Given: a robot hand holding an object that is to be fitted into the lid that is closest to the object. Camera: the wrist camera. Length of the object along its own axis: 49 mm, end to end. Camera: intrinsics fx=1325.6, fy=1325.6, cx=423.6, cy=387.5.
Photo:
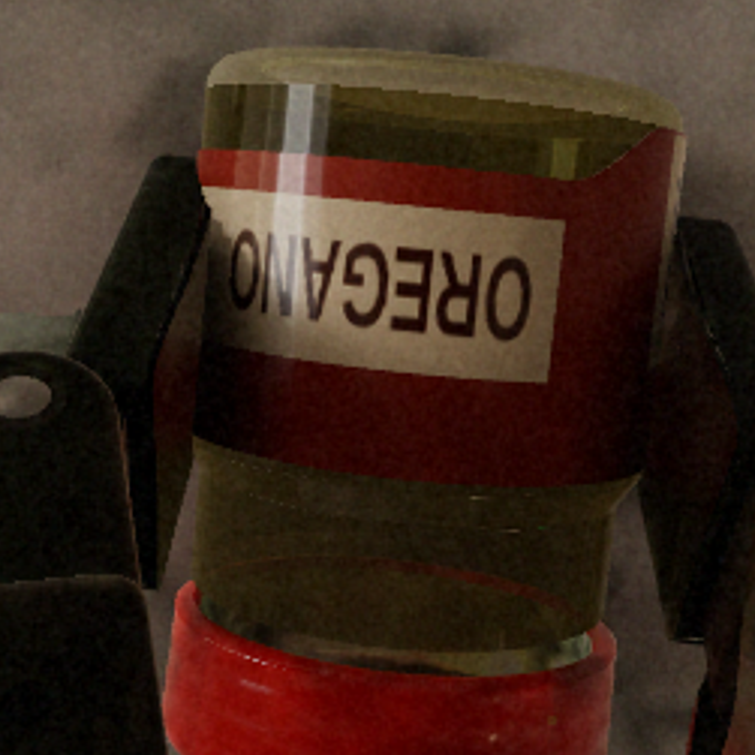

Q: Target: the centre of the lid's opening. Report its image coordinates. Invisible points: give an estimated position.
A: [397, 609]
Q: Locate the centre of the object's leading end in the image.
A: [398, 583]
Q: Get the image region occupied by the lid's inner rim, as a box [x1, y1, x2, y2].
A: [191, 557, 601, 678]
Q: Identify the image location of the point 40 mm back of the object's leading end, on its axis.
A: [437, 171]
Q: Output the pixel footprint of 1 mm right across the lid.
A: 10.0
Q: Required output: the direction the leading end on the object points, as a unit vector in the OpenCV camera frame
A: [-0.09, 0.99, 0.13]
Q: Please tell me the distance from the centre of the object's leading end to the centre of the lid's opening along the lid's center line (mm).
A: 3.1 mm
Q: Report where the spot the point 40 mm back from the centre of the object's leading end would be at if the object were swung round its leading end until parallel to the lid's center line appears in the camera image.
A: [442, 172]
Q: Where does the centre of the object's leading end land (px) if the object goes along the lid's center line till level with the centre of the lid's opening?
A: [395, 615]
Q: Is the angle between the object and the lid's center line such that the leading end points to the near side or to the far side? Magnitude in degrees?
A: Far side, 1.5 deg
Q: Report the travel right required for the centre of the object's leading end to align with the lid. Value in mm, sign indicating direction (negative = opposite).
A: 0.2
